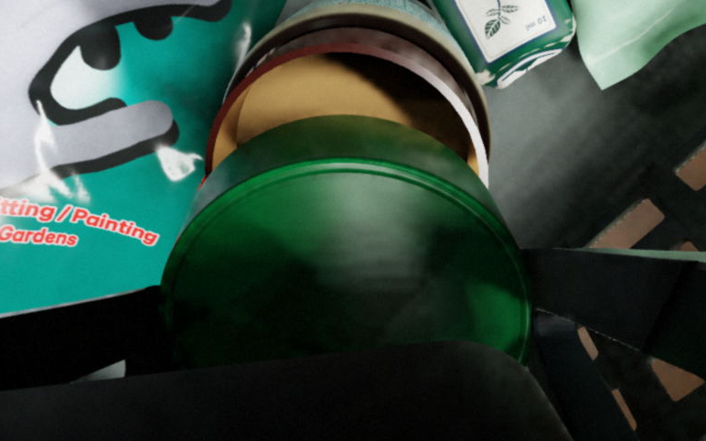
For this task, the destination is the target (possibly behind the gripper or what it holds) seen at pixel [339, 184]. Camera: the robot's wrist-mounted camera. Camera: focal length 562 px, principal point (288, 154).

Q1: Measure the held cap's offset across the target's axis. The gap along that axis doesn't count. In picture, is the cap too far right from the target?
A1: Yes
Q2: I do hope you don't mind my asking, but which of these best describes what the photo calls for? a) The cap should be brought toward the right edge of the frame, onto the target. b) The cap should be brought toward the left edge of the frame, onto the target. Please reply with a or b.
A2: b
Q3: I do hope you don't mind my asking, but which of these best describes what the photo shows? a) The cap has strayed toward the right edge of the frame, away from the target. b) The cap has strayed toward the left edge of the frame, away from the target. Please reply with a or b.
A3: a
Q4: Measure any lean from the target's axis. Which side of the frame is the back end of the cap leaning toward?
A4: Right
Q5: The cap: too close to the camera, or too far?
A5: Too far
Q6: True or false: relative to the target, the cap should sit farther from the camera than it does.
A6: False
